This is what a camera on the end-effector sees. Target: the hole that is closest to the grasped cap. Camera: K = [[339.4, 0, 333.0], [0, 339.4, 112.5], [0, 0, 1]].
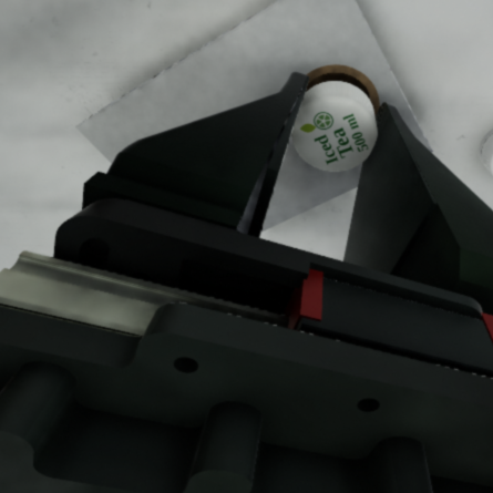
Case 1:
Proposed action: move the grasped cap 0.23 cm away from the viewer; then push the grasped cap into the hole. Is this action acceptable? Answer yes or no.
Yes. It's already straight, so go ahead.
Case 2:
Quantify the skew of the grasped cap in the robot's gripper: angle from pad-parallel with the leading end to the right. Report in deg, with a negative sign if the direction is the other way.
0.4
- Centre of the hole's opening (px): (335, 107)
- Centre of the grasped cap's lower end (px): (334, 118)
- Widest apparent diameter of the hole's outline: 73 px
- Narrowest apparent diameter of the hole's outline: 67 px
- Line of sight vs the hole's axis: 23.3 degrees
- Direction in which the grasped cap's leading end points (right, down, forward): [0.01, -0.40, 0.92]
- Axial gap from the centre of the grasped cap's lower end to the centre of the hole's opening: 1.58 cm
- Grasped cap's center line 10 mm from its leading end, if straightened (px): (335, 130)
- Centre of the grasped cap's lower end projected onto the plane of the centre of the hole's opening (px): (334, 102)
